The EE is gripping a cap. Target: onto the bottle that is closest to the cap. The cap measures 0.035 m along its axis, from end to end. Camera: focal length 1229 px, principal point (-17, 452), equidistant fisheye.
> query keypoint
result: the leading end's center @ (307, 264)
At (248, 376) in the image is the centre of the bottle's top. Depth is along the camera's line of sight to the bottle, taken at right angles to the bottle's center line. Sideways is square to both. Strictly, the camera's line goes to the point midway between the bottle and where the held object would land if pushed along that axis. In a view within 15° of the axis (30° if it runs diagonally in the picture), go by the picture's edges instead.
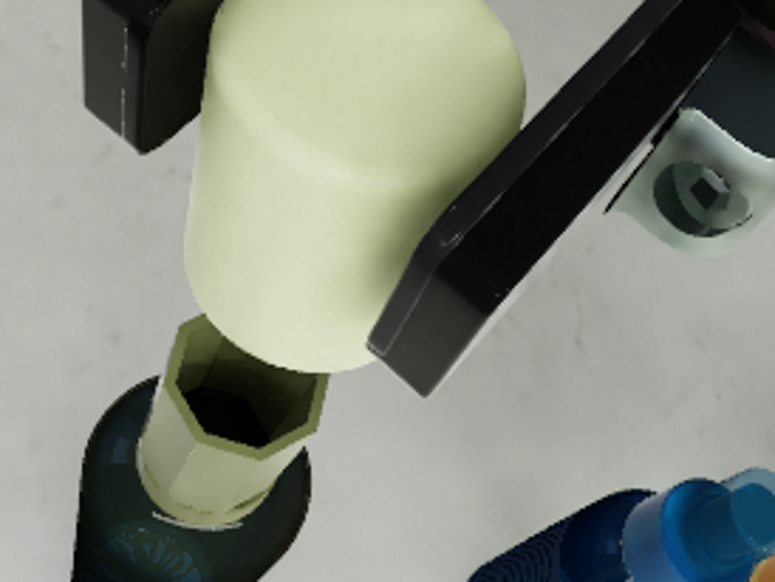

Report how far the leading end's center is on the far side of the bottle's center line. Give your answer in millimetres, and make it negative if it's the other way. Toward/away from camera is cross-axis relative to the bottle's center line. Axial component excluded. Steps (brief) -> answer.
Leading end at (307, 264), bottle at (248, 376)
Gap along the axis ≈ 27.9 mm
Pushed straight on, it lands at (255, 356)
Its miss has a component of 21.1 px away from the camera
Scale that way ≈ 7.68 px/mm
Offset = 21.1 / 7.68 = 2.7 mm
Answer: 2.7
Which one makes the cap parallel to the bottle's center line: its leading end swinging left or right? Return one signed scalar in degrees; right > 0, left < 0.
-4
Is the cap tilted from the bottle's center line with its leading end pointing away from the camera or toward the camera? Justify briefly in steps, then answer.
Leading end at (307, 264)
30 mm back along its center line: (375, 88)
If it were straight, that would be at (389, 113)
The difference has a component of 15.6 px away from the camera
At about 10.13 px/mm, that's 15.6 / 10.13 = 1.5 mm
Its rear end leans asin(1.5 / 30) = 3° that way, so its leading end points toward the camera
Answer: toward
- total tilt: 5°
